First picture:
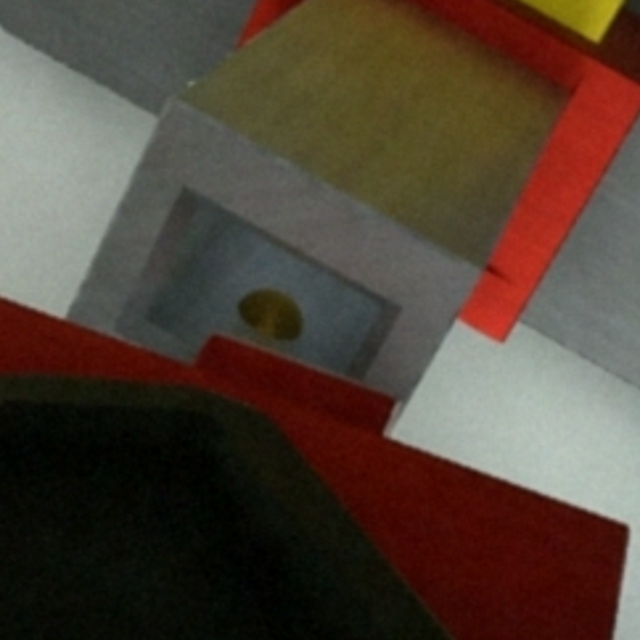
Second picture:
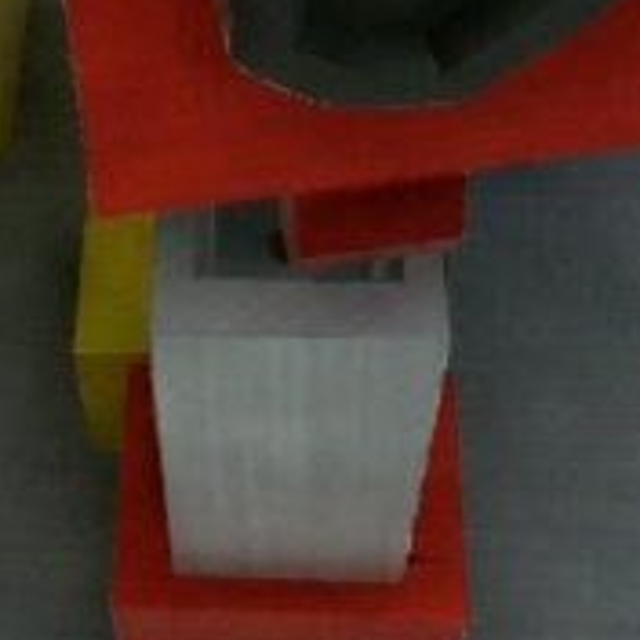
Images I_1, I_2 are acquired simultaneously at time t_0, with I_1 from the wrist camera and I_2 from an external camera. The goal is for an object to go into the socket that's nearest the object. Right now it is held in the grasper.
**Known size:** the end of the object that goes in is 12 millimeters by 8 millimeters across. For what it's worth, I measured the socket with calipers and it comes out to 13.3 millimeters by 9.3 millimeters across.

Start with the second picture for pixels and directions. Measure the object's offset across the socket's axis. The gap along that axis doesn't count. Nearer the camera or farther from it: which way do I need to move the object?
Farther from it.
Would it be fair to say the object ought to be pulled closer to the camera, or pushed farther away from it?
pushed
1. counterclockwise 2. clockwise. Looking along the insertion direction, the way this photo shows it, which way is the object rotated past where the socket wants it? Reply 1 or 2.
1
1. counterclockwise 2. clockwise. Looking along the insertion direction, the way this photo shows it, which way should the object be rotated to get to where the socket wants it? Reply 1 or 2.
2
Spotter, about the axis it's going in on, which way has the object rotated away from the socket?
Counterclockwise
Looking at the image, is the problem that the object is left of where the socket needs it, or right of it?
It's right of it.
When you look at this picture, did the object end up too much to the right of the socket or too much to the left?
right
